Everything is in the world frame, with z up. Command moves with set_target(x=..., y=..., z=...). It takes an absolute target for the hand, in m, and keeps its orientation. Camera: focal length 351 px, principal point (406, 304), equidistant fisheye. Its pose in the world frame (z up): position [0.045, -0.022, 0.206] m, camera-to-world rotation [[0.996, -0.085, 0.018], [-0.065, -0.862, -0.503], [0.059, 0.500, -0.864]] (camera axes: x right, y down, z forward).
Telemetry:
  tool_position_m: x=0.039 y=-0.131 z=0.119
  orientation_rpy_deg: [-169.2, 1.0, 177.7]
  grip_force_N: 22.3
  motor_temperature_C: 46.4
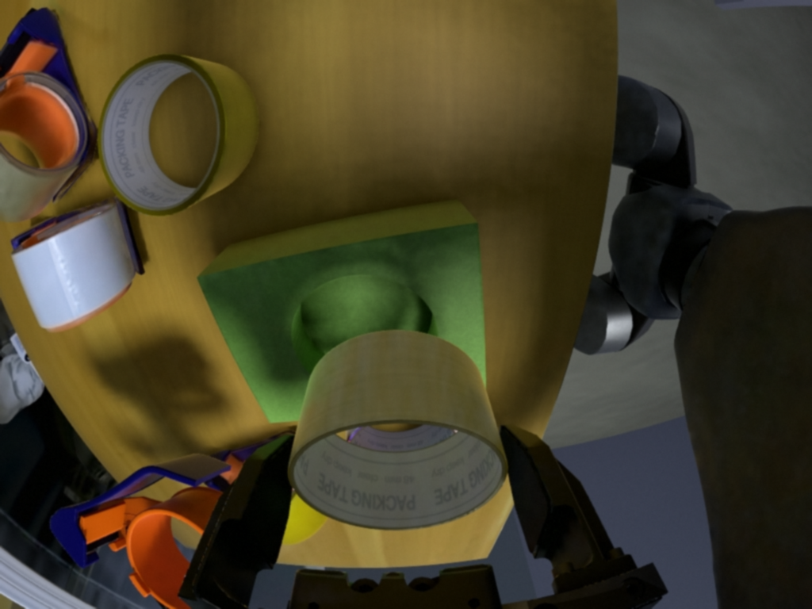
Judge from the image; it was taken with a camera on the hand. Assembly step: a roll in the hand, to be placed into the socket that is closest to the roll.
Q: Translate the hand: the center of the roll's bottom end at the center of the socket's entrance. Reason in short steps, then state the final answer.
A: Now at x=0.039 y=-0.131 z=0.119
Move by x=-0.016 y=0.002 z=-0.045
x: 0.039 - 0.016 = 0.023
y: -0.131 + 0.002 = -0.129
z: 0.119 - 0.045 = 0.074
Answer: set_target(x=0.023, y=-0.129, z=0.074)
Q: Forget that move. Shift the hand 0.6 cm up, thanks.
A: set_target(x=0.039, y=-0.131, z=0.125)
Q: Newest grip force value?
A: 22.3 N
